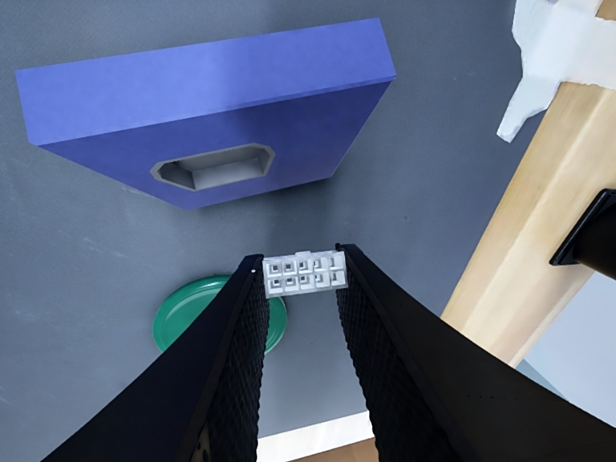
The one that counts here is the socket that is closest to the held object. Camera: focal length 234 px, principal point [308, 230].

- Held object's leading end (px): [300, 252]
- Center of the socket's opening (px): [220, 170]
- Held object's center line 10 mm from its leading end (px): [303, 284]
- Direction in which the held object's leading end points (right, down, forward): [-0.11, -0.99, 0.11]
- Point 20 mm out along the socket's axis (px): [235, 230]
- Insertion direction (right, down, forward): [-0.26, -0.96, 0.06]
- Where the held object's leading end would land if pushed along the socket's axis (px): [275, 157]
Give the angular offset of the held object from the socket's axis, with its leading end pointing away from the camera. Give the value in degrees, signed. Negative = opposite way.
+2
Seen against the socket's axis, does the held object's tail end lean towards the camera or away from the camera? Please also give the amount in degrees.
2° towards
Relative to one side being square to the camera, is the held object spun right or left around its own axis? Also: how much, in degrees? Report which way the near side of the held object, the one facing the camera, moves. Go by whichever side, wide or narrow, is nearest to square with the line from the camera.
4° right
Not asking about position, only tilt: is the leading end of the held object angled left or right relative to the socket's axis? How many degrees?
9° right
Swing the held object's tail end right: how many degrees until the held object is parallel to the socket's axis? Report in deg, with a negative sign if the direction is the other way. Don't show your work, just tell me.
+9
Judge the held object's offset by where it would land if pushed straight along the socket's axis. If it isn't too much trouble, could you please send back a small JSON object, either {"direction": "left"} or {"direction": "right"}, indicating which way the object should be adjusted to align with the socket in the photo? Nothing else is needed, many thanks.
{"direction": "left"}
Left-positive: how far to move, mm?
18 mm
